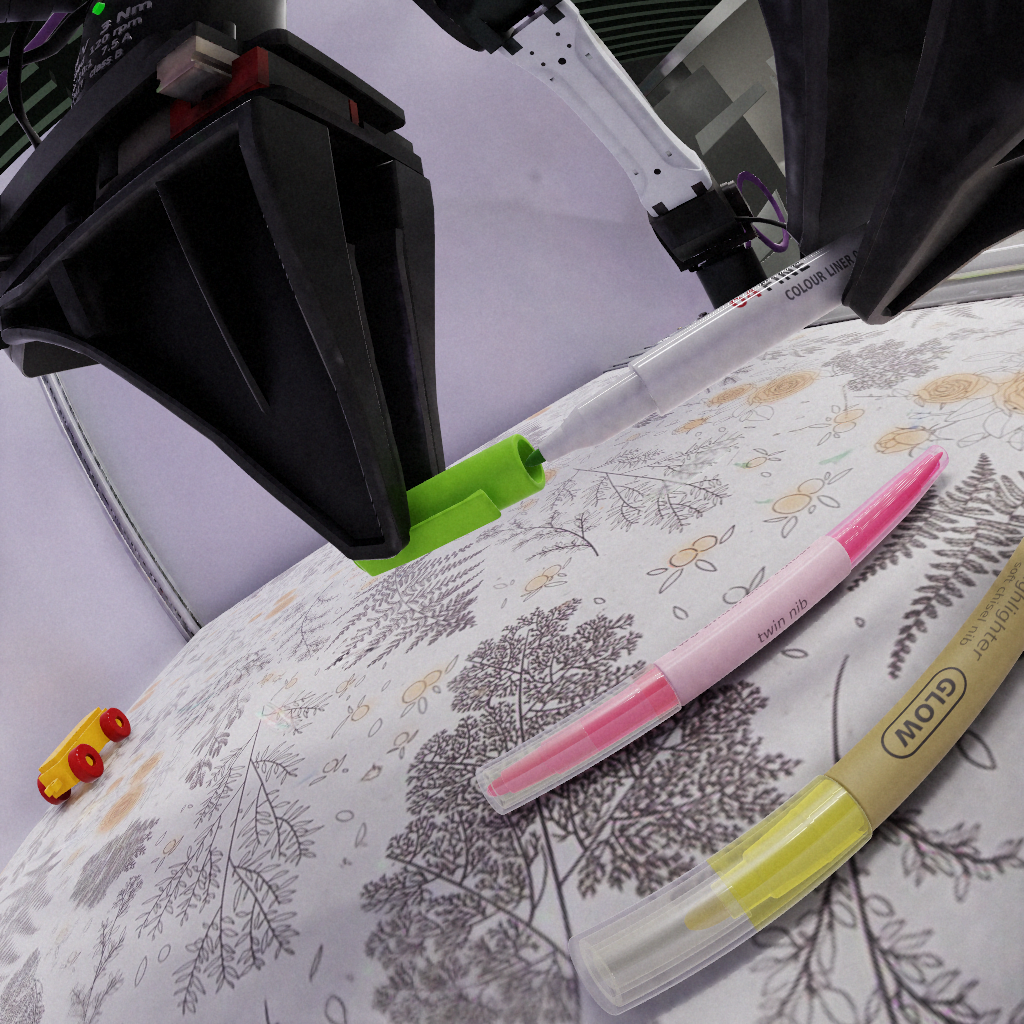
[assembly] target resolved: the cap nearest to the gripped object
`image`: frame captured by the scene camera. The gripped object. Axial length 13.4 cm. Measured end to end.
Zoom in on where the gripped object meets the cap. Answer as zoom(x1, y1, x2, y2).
zoom(480, 350, 690, 560)
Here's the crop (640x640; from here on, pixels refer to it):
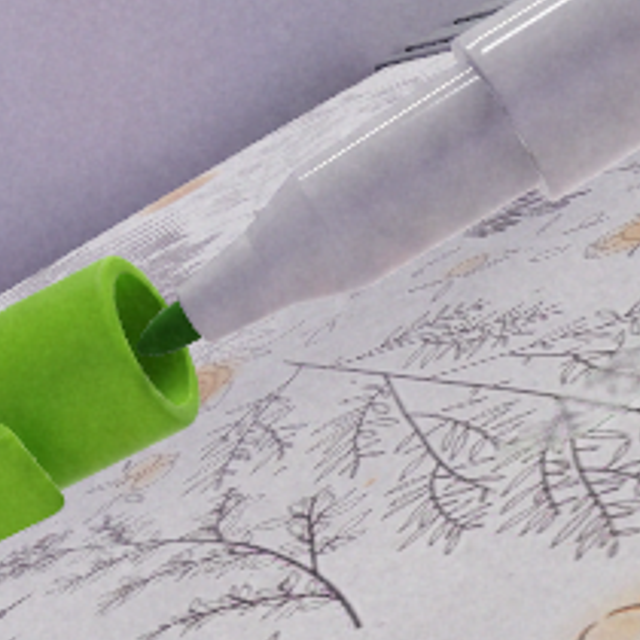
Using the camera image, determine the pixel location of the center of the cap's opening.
(152, 339)
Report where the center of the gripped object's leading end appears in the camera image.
(138, 351)
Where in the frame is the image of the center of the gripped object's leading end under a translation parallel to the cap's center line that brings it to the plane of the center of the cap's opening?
(128, 356)
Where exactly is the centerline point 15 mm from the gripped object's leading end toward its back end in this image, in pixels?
(368, 205)
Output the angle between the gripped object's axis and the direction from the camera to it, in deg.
80
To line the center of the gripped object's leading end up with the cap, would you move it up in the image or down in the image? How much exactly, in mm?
0.3 mm up
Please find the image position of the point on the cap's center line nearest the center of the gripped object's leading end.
(161, 334)
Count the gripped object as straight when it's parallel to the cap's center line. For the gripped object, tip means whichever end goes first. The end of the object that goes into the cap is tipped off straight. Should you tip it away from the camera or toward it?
away
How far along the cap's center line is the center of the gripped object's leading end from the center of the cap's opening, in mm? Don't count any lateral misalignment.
0.6 mm
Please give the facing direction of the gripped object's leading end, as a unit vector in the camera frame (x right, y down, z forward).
[-0.83, 0.51, 0.23]
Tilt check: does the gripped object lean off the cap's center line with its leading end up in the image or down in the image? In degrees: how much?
6° down
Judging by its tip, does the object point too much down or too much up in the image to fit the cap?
down
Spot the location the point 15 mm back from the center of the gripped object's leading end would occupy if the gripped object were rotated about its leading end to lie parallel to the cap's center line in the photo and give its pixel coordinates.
(379, 232)
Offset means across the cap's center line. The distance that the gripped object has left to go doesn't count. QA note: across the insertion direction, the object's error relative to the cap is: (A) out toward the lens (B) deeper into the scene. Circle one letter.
A
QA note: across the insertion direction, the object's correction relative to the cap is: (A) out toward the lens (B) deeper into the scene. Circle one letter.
B
